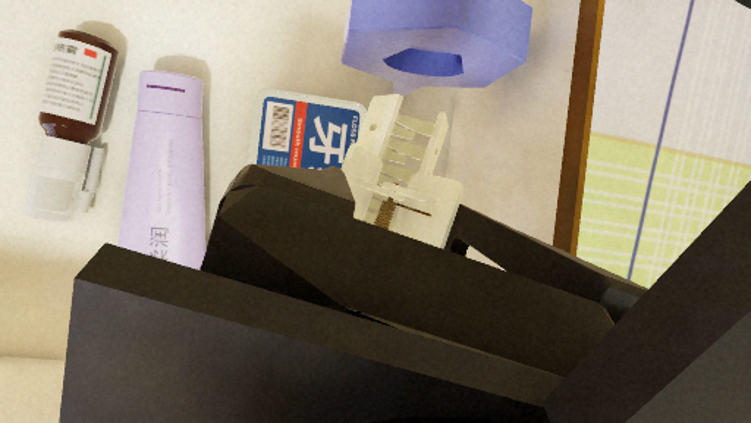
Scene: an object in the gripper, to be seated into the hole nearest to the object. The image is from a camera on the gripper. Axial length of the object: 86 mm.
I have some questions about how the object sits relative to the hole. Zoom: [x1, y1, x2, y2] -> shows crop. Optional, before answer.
[270, 0, 560, 290]
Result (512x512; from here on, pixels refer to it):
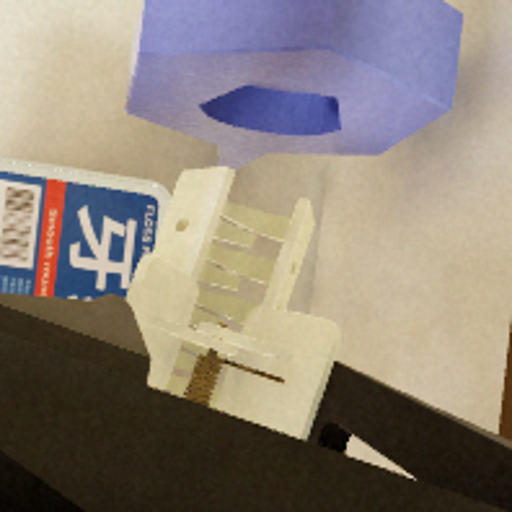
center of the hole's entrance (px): (275, 112)
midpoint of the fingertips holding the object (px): (213, 357)
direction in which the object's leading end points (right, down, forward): [0.33, -0.94, 0.00]
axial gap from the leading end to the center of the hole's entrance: 21 mm
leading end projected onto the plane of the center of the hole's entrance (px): (264, 100)
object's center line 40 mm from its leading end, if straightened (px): (232, 371)
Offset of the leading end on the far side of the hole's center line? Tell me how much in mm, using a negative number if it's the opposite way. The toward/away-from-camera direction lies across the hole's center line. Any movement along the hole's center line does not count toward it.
-7
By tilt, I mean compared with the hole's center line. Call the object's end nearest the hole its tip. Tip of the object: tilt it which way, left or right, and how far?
12° to the left
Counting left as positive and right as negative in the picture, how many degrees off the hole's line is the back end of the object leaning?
12°
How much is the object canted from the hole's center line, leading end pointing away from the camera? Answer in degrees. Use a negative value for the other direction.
1
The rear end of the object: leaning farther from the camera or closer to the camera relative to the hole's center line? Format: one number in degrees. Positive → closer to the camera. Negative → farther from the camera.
1
